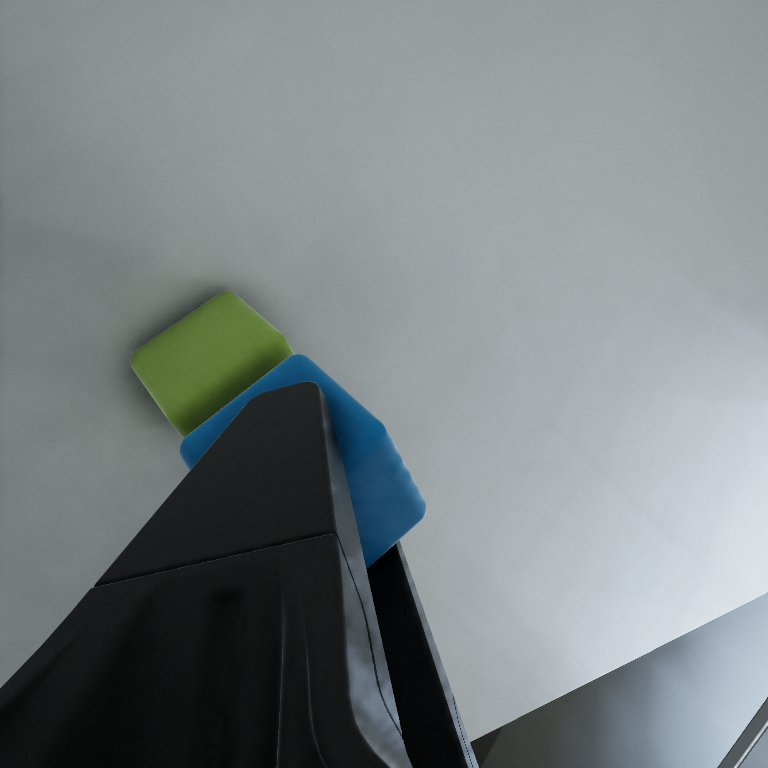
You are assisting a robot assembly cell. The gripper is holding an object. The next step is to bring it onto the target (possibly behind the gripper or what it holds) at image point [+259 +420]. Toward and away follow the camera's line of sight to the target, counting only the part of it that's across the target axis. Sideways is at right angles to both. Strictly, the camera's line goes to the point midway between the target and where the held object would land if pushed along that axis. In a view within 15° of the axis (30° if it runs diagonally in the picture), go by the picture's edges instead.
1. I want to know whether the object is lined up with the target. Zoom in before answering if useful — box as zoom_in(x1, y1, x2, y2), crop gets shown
zoom_in(60, 160, 400, 500)
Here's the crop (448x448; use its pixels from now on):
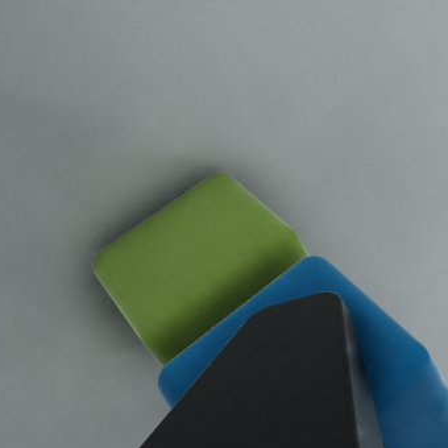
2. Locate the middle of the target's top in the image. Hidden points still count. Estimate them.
[262, 342]
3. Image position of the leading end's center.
[276, 364]
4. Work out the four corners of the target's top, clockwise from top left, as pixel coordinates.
[146, 341], [295, 233], [359, 344], [233, 443]
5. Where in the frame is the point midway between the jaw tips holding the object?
[333, 374]
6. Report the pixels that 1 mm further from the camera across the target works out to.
5.1
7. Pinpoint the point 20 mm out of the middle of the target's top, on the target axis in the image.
[330, 418]
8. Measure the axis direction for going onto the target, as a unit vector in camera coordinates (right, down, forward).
[-0.58, -0.46, 0.68]
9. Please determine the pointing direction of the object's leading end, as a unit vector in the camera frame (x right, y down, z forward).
[-0.57, -0.47, 0.67]
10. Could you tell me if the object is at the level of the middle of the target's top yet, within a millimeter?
no
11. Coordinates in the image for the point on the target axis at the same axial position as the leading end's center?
[298, 383]
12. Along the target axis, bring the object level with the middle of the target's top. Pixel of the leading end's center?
[240, 324]
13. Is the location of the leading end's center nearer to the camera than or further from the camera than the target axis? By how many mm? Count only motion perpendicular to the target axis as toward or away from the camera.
nearer, 5.5 mm
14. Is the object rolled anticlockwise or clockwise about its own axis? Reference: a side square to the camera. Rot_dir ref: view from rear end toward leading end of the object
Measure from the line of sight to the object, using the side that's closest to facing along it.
clockwise
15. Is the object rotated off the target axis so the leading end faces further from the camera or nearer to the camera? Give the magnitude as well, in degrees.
nearer, 1 deg
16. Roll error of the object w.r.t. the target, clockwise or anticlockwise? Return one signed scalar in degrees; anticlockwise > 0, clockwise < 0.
2
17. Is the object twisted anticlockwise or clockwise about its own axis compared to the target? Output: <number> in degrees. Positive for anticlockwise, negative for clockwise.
2
